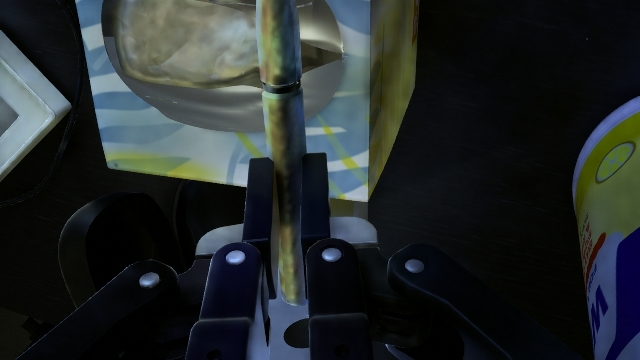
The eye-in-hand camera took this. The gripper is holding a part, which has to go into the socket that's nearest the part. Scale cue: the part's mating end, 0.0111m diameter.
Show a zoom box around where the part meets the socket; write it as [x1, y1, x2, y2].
[190, 140, 410, 360]
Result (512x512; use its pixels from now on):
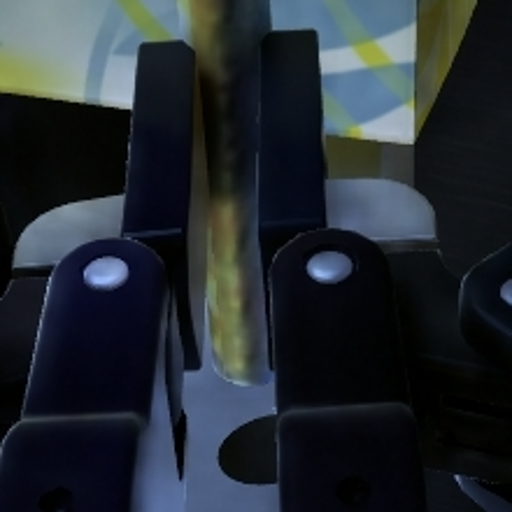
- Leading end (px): [252, 364]
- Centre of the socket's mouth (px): [271, 448]
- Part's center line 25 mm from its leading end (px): [241, 218]
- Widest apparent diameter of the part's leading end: 80 px
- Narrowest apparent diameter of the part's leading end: 53 px
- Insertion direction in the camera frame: [0.17, 0.89, 0.42]
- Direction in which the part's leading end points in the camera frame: [0.04, 0.86, 0.52]
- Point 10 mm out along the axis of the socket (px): [259, 392]
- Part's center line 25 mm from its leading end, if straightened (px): [218, 210]

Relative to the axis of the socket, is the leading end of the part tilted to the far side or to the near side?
Far side

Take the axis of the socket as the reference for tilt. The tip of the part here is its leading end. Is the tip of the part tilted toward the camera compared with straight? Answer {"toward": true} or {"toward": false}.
{"toward": false}

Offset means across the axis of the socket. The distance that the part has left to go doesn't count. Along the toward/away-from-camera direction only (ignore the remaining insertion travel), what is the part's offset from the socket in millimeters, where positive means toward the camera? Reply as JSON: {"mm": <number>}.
{"mm": 2.8}

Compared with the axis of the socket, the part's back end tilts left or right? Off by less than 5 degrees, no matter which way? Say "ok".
Right

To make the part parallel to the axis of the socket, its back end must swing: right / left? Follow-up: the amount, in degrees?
6.2 degrees left
